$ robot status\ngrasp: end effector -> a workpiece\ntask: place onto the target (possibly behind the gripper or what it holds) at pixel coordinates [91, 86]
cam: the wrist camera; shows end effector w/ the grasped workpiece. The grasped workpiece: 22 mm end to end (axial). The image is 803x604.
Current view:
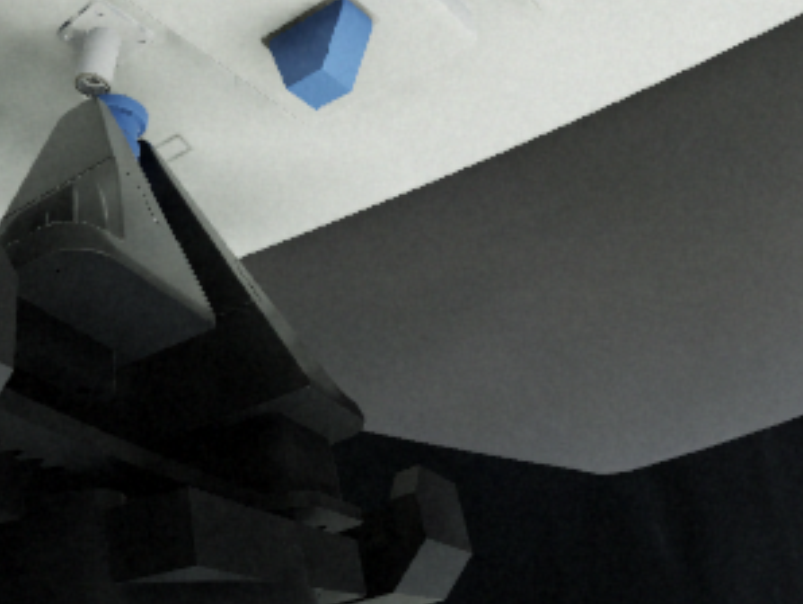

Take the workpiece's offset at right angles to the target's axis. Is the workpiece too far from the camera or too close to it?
Too far from the camera, by 2.6 mm.
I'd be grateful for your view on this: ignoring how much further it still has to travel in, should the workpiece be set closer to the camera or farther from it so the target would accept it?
closer
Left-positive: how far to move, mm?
7.3 mm
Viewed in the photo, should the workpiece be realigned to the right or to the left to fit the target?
Left
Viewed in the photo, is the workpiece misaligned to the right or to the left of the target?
Right
